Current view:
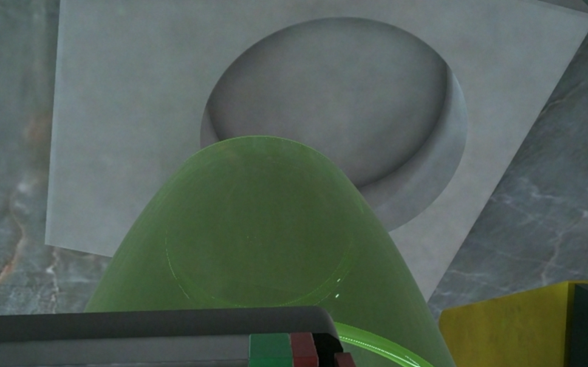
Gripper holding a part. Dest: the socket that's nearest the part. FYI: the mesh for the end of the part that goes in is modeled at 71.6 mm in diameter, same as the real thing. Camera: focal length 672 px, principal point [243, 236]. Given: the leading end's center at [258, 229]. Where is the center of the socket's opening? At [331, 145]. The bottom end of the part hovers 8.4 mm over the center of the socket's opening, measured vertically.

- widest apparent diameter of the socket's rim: 269 px
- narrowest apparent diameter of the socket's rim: 226 px
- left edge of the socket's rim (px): [201, 153]
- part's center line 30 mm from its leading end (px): [257, 292]
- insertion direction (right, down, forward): [0.03, -0.64, 0.77]
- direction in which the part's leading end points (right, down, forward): [0.02, -0.54, 0.84]
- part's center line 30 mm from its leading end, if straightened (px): [256, 302]
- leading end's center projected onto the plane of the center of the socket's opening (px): [258, 212]
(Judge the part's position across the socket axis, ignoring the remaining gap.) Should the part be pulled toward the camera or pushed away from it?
pulled
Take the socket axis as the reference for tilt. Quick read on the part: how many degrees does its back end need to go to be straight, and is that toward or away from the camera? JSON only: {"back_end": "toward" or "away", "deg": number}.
{"back_end": "away", "deg": 7.0}
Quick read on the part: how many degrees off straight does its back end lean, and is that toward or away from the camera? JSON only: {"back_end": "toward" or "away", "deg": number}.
{"back_end": "toward", "deg": 7.0}
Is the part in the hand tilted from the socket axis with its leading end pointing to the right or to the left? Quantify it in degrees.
left, 0.9°
